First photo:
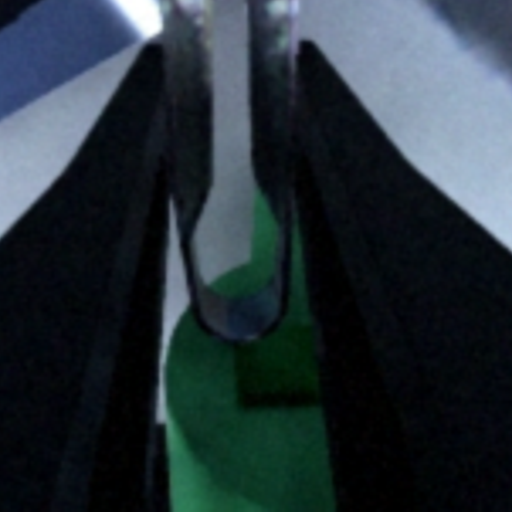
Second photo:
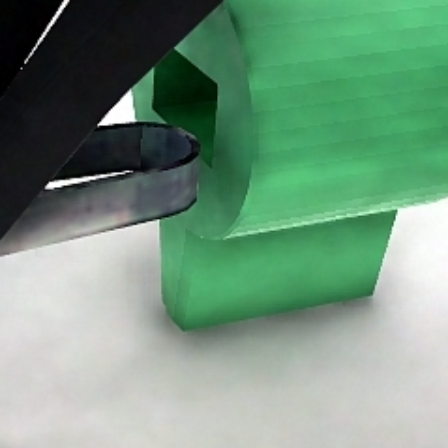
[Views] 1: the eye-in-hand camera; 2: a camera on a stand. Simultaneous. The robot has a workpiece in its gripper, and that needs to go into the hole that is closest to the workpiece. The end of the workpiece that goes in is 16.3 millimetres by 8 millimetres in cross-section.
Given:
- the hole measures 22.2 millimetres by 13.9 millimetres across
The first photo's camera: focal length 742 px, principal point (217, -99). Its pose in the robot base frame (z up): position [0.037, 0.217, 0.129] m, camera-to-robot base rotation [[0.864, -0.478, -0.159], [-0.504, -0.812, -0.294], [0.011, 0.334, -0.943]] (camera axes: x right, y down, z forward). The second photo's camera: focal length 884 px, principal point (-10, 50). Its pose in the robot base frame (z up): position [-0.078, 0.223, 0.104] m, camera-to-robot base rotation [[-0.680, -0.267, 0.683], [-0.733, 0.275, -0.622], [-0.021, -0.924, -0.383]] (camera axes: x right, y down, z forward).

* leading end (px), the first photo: (239, 324)
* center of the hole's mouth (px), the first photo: (304, 363)
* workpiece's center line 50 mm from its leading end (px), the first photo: (234, 59)
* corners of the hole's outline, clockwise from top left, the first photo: (232, 327), (364, 322), (384, 403), (237, 409)
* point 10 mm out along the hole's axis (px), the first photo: (305, 316)
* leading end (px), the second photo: (194, 159)
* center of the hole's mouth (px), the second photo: (182, 97)
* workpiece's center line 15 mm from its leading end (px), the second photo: (100, 174)
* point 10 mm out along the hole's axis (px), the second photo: (123, 105)
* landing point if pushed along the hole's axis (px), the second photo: (209, 157)
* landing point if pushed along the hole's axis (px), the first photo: (239, 335)
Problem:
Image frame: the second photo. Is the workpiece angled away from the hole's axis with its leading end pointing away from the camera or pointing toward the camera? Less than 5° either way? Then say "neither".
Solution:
neither
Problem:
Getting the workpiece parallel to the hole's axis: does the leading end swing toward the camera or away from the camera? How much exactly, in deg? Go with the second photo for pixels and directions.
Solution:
0°
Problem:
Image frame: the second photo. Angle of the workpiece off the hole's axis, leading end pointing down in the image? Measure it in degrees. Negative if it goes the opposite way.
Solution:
0
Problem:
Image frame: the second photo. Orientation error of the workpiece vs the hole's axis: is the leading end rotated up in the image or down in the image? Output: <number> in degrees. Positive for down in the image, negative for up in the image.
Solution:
0
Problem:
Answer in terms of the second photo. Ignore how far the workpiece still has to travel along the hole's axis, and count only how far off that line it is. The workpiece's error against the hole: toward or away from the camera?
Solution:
Toward
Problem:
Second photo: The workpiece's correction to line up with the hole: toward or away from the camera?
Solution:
Away
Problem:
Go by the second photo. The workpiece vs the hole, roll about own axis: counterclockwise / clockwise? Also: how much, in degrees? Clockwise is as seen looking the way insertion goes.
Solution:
0°
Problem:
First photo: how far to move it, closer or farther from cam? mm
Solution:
closer, 4.5 mm
